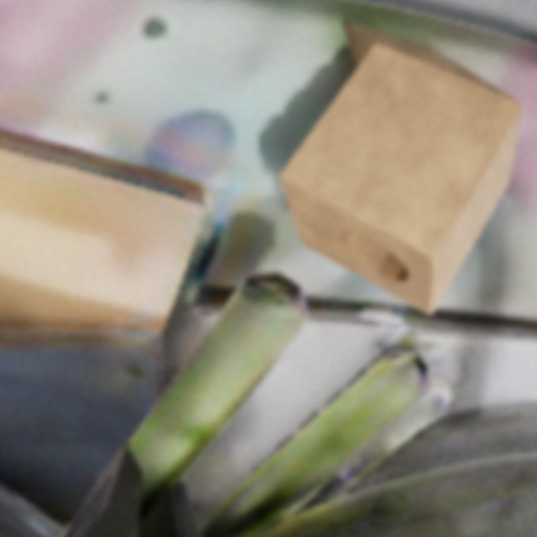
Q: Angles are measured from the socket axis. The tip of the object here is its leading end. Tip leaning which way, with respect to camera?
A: Toward the camera.
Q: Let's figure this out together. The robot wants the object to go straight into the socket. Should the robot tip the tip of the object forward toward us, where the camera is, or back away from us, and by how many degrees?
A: Back away from us, 15 degrees.
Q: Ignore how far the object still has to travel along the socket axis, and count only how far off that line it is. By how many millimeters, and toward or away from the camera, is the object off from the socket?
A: 8.1 mm away from the camera.
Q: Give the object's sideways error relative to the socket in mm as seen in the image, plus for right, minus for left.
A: -11.7 mm
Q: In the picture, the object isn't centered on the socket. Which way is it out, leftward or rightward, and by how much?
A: Leftward, 11.7 mm
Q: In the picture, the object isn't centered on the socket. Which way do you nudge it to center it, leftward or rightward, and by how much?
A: Rightward, 11.7 mm
